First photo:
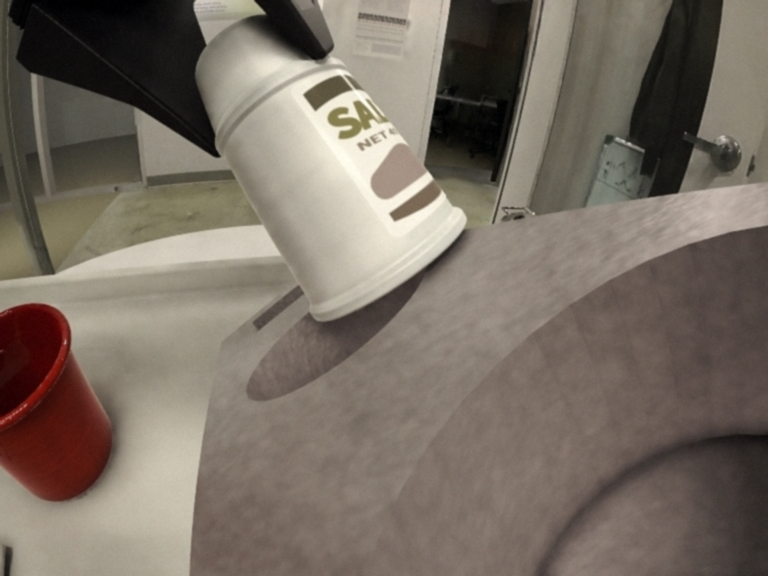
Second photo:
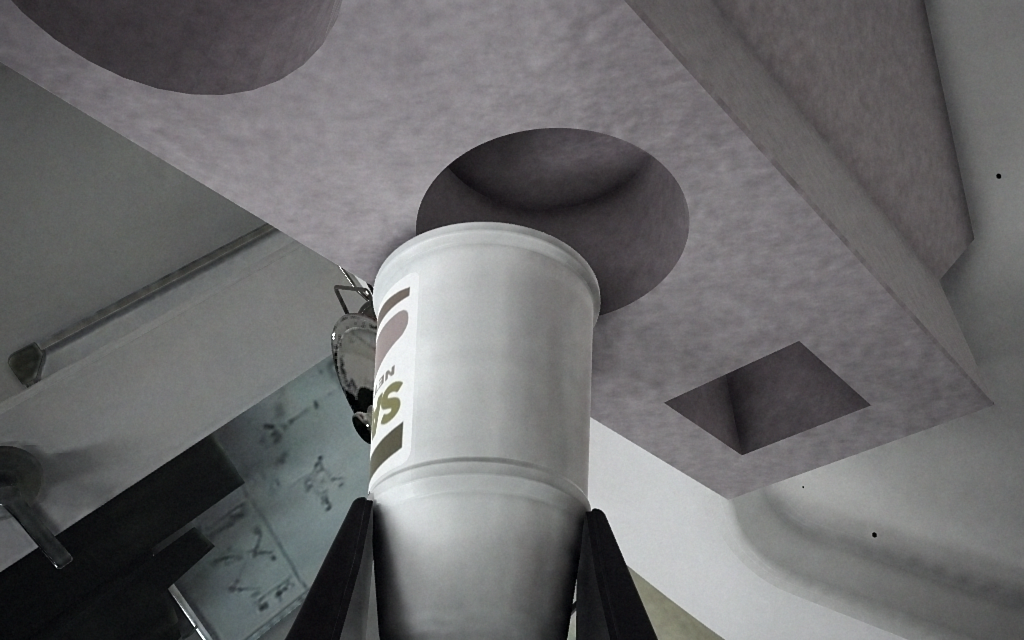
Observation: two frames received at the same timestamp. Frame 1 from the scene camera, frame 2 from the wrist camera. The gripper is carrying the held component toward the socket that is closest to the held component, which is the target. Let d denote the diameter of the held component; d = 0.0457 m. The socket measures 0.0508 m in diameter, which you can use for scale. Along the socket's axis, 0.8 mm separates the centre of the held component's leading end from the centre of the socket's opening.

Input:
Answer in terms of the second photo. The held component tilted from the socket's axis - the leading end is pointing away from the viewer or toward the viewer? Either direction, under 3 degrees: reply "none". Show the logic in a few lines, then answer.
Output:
If it were straight, the held component would be seen about 50° from end-on
It's seen about 51° from end-on
Its tail end leans 51 - 50 = 1° away from the viewer, so its leading end points toward the viewer
Final answer: none
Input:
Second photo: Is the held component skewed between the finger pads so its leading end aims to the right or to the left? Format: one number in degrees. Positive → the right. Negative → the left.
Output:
-1
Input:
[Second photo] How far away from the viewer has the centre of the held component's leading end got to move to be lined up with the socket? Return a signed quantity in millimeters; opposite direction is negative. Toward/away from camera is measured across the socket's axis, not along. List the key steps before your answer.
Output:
The second photo: leading end at (487, 299), socket at (551, 238)
The first photo: leading end at (388, 265), socket at (331, 321)
Let g be the gap along the axis, d the offset away from the second photo's camera, and s the offset to the right in the second photo
s ≈ -12.7 mm
In the second photo it looks 11.8 mm out along the axis: 0.71 g + 0.7 d + 0.04 s = 11.8
In the first photo it looks 2.3 mm out along the axis: 0.97 g + 0.2 d + 0.14 s = 2.3
Solving: g = 0.7 mm, d = 16.8 mm
Final answer: -16.8
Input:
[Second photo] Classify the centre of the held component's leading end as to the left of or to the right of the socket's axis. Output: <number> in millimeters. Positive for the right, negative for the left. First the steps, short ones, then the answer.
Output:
Leading end at (487, 299), socket at (551, 238)
Gap along the axis ≈ 0.8 mm
Pushed straight in, it lands at (487, 296)
Its miss has a component of 64.7 px to the left
Scale that way ≈ 5.1 px/mm
Offset = 64.7 / 5.1 = 12.7 mm
Final answer: -12.7
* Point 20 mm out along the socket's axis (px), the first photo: (278, 251)
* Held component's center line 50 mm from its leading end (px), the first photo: (277, 103)
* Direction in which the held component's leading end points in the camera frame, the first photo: [0.55, 0.80, 0.24]
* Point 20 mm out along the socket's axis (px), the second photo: (555, 321)
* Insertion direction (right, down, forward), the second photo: [0.00, -0.78, 0.63]
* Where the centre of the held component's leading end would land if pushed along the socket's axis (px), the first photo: (390, 267)
